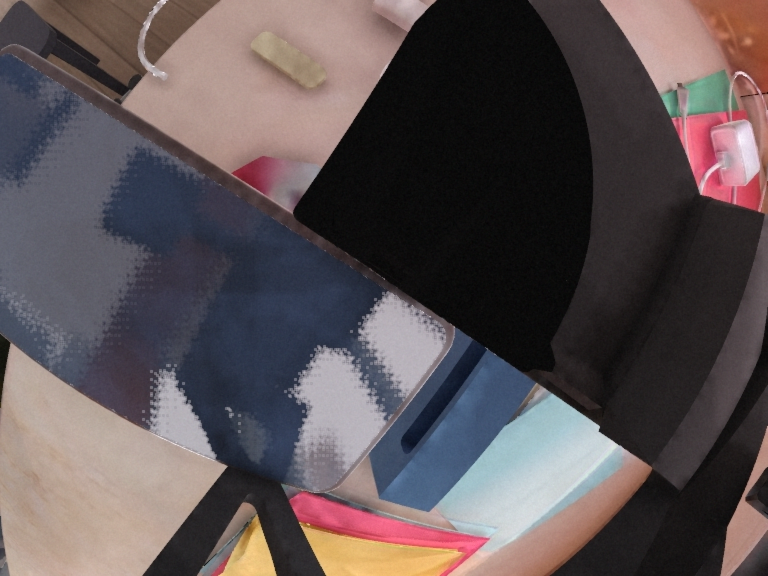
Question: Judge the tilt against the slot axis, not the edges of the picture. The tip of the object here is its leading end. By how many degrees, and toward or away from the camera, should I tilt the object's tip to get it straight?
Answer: 9 degrees, toward the camera.
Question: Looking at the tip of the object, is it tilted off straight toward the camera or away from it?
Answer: Away
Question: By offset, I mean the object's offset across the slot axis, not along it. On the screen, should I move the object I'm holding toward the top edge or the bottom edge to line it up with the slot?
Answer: top
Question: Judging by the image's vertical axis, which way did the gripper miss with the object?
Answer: Down
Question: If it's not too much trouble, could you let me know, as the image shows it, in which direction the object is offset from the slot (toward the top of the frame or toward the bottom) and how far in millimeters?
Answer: Toward the bottom of the frame, 24 mm
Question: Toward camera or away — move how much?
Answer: 20 mm away from the camera.
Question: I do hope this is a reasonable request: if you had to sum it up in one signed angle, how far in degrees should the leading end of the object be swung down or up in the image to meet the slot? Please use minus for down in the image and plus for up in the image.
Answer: -2°
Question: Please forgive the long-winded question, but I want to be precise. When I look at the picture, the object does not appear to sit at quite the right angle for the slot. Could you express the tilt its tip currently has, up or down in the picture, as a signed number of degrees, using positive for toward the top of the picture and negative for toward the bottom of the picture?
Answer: +2°
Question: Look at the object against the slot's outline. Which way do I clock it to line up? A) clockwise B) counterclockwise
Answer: B
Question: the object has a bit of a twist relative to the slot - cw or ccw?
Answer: cw
